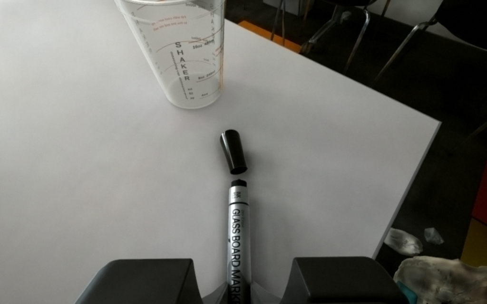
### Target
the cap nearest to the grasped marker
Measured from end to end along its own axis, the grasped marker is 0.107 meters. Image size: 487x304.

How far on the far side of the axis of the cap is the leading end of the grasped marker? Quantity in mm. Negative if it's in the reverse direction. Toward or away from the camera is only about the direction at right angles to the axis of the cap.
-3

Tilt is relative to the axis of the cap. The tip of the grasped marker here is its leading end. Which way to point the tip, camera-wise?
Toward the camera.

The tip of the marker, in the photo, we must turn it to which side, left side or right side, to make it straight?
left

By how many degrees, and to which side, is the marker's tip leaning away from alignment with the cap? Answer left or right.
13 degrees, right
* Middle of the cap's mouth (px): (238, 170)
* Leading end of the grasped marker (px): (238, 179)
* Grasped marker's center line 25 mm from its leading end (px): (239, 207)
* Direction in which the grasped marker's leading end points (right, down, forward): [-0.01, -0.84, 0.54]
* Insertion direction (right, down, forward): [-0.25, -0.83, 0.49]
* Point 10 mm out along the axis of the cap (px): (241, 180)
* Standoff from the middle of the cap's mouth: 9 mm
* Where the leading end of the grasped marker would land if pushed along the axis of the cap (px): (236, 169)
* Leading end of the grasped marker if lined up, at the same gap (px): (241, 179)
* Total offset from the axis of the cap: 3 mm
